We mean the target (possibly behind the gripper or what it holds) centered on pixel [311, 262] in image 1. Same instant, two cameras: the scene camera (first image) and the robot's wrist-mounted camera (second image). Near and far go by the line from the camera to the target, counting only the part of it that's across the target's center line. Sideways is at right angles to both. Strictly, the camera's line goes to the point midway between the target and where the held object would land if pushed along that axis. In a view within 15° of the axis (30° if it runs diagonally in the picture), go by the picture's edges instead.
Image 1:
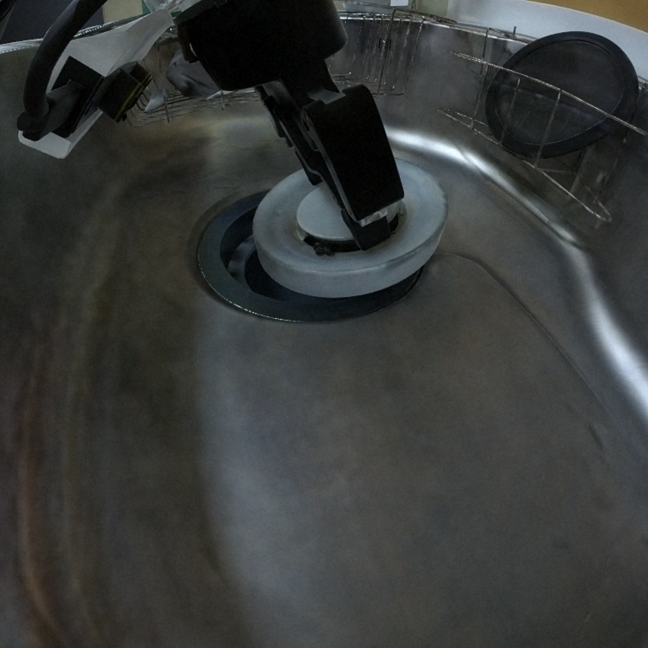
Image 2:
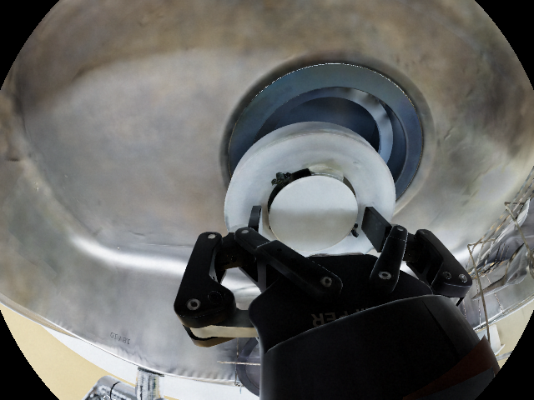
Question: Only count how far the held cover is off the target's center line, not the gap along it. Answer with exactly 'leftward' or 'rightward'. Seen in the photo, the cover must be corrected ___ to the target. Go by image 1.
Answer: leftward

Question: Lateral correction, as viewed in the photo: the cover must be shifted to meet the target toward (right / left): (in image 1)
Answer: Left

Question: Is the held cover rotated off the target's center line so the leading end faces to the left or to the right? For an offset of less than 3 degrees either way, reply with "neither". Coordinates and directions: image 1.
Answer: Right

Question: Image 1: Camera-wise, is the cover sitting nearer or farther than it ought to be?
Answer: nearer

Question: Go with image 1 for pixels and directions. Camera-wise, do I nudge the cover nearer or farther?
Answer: farther

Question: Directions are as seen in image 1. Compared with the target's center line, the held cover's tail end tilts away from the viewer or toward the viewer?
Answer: Toward

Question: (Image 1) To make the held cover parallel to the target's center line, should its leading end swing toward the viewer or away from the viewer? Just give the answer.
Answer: Toward
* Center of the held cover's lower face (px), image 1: x=346, y=221
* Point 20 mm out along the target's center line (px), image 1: x=311, y=244
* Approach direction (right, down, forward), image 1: [-0.04, 0.64, 0.77]
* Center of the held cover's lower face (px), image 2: x=312, y=205
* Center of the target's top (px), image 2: x=327, y=153
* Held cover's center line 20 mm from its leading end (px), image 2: x=316, y=219
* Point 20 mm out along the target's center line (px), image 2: x=332, y=165
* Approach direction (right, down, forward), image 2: [0.02, -0.72, 0.70]
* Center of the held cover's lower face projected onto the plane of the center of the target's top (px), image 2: x=305, y=169
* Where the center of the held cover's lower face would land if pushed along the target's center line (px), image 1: x=341, y=272

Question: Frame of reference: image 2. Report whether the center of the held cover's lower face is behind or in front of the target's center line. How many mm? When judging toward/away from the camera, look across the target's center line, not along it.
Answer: Behind, 11.4 mm

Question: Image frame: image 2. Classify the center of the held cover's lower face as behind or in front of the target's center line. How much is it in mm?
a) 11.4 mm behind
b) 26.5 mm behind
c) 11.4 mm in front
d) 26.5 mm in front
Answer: a
